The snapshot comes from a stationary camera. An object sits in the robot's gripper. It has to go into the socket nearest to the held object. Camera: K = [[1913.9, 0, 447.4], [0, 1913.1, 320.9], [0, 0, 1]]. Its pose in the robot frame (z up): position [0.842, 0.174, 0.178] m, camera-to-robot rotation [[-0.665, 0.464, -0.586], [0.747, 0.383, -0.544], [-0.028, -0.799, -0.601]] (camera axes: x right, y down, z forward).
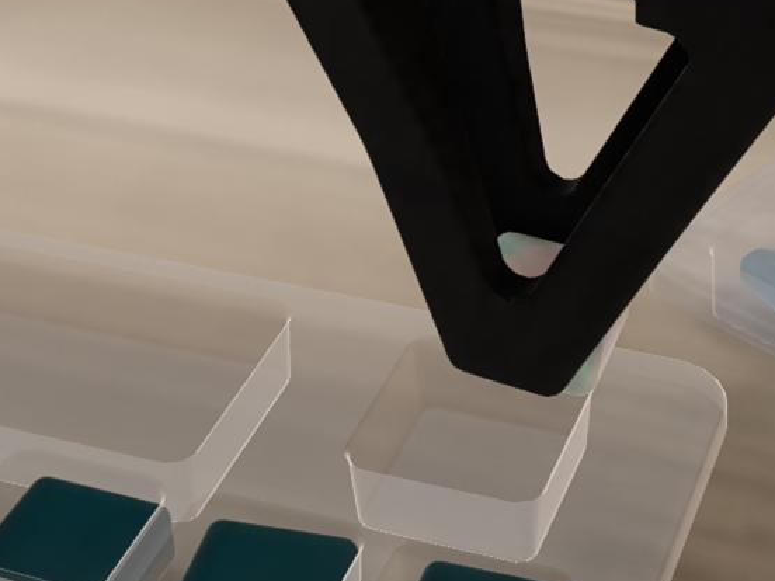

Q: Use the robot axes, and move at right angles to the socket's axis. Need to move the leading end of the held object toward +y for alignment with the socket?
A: no
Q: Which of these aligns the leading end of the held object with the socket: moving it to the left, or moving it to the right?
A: left
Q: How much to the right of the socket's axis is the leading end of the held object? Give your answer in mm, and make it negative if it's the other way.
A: 8.8
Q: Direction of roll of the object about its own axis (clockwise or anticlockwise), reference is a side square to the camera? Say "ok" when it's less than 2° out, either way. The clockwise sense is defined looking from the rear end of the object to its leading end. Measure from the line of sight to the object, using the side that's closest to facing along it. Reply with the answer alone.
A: clockwise
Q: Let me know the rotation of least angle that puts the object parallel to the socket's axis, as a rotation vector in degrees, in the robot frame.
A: [4, 7, 0]
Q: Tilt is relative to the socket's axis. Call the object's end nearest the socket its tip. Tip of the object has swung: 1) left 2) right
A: 1
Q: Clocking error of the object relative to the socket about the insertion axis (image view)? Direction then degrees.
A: CCW 2 deg
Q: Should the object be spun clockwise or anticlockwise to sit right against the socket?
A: clockwise
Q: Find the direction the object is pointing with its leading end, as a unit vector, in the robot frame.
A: [0.12, -0.07, -0.99]
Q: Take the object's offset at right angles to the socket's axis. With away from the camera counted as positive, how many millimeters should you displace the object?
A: 3.8 mm
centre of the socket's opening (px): [473, 414]
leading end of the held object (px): [539, 343]
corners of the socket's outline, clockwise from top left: [417, 332], [601, 369], [535, 506], [337, 461]
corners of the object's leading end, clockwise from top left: [493, 285], [627, 320], [589, 407], [445, 368]
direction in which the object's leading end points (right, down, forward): [-0.10, 0.82, 0.57]
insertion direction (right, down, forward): [0.03, 0.80, 0.60]
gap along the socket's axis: 14.8 mm
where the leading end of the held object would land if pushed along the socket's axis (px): [539, 432]
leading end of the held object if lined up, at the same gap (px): [470, 326]
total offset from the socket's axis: 9.6 mm
